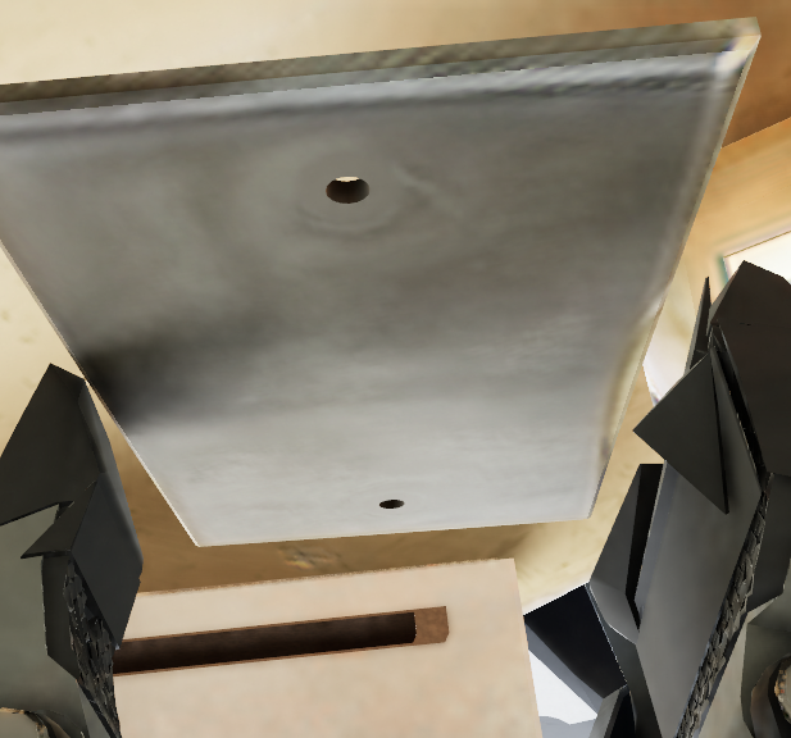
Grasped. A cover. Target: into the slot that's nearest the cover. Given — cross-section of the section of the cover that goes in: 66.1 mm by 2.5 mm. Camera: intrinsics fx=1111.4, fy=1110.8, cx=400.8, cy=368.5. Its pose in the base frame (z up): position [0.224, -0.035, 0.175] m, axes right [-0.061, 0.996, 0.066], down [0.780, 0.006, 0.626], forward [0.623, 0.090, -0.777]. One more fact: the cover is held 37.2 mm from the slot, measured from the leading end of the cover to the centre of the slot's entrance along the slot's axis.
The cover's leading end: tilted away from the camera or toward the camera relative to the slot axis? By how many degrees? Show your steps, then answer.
If it were straight, the cover would be seen about 26° from end-on
It's seen about 19° from end-on
Its rear end leans 26 - 19 = 7° toward the camera, so its leading end points away from the camera
So: away, 7°
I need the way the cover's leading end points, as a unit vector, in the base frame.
[0.91, 0.11, -0.41]
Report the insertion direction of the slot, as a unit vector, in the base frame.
[0.95, 0.12, -0.29]
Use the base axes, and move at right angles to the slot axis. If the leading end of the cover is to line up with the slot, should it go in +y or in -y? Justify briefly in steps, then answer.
Move right ≈ -32.6 mm, along [-0.19, 0.96, -0.22]
Move away from the camera ≈ 3.9 mm, along [-0.25, -0.26, -0.93]
y: -32.6 × 0.96 + 3.9 × -0.26 = -32.3 mm
So: -y
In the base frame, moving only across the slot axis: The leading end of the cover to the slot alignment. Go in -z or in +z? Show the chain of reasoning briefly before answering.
Move right ≈ -32.6 mm, along [-0.19, 0.96, -0.22]
Move away from the camera ≈ 3.9 mm, along [-0.25, -0.26, -0.93]
z: -32.6 × -0.22 + 3.9 × -0.93 = 3.5 mm
So: +z
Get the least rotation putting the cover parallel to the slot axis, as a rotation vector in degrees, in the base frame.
[1, -7, 0]
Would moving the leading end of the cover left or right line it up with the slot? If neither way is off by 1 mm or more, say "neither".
left
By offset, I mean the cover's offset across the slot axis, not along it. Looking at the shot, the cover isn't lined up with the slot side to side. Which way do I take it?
Left
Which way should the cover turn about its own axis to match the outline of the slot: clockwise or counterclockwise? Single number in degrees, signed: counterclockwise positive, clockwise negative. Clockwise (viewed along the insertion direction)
2
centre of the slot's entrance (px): (235, 645)
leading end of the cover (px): (393, 527)
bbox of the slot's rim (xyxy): [52, 612, 417, 680]
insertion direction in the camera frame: [0.05, 0.56, 0.83]
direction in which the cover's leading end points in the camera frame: [0.03, 0.45, 0.89]
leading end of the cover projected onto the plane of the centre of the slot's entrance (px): (402, 611)
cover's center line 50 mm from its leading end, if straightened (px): (373, 358)
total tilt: 7°
